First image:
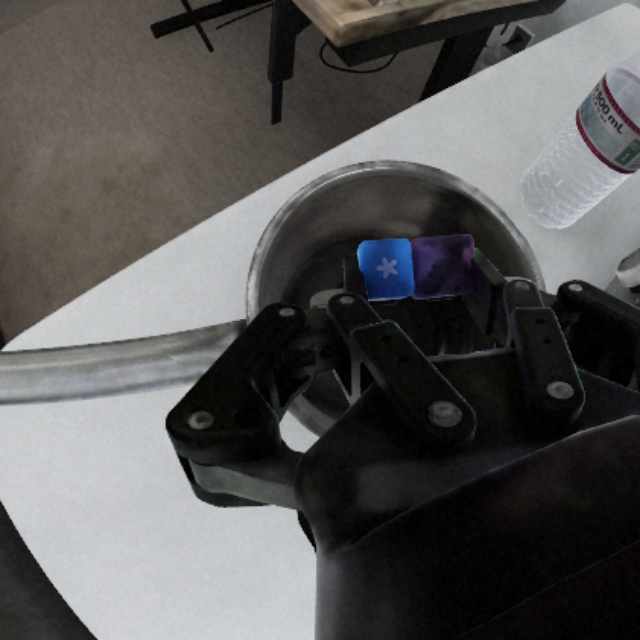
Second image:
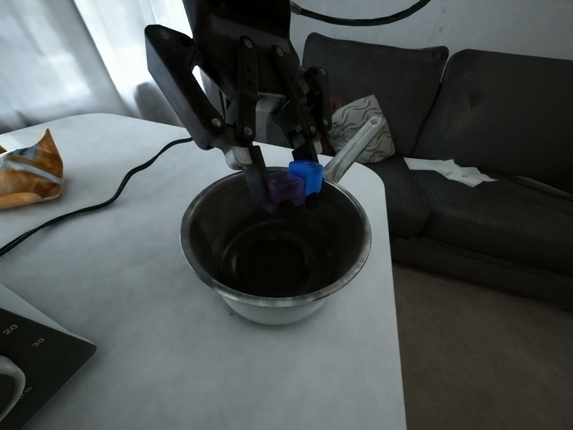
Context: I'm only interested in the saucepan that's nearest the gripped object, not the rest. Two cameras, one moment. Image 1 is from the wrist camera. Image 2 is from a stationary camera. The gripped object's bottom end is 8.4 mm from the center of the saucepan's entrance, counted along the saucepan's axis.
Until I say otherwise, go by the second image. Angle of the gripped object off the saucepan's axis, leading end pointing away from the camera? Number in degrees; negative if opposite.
-14

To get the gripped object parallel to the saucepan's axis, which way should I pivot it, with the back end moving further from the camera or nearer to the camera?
nearer

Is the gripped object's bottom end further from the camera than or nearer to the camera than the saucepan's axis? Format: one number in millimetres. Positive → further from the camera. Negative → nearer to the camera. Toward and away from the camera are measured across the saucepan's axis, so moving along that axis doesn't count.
-3.1

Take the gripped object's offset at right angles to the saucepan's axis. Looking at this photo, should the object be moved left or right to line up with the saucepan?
It should be moved left.

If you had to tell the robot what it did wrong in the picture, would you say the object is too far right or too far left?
I'd say it's too far right.
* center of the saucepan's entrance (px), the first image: (414, 297)
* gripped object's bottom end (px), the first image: (406, 274)
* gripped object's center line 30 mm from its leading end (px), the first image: (420, 265)
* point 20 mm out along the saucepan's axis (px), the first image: (429, 284)
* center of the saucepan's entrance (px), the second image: (278, 212)
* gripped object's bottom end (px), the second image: (290, 208)
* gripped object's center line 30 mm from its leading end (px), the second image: (293, 172)
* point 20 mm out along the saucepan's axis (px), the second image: (279, 193)
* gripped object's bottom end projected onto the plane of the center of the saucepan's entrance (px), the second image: (289, 215)
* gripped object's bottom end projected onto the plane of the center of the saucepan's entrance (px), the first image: (401, 280)

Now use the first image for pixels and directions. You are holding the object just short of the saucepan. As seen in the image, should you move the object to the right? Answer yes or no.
Yes

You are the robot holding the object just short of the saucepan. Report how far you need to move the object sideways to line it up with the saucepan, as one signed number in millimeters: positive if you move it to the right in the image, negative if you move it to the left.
+6.2 mm
